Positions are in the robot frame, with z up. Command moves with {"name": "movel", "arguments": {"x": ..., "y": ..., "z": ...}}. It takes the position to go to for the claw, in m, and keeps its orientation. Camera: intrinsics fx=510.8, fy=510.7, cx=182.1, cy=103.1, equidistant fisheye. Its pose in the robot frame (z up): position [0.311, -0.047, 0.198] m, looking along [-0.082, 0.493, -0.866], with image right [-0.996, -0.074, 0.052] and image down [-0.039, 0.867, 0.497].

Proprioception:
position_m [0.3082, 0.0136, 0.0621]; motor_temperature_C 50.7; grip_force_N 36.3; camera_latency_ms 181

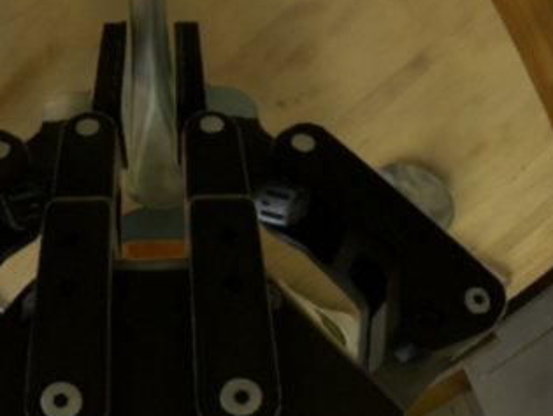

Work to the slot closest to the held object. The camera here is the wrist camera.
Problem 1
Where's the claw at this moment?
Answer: [0.3082, 0.0136, 0.0621]
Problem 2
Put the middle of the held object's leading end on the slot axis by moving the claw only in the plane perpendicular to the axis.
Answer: {"name": "movel", "arguments": {"x": 0.3079, "y": 0.0136, "z": 0.0736}}
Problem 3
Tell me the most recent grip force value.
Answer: 36.3 N
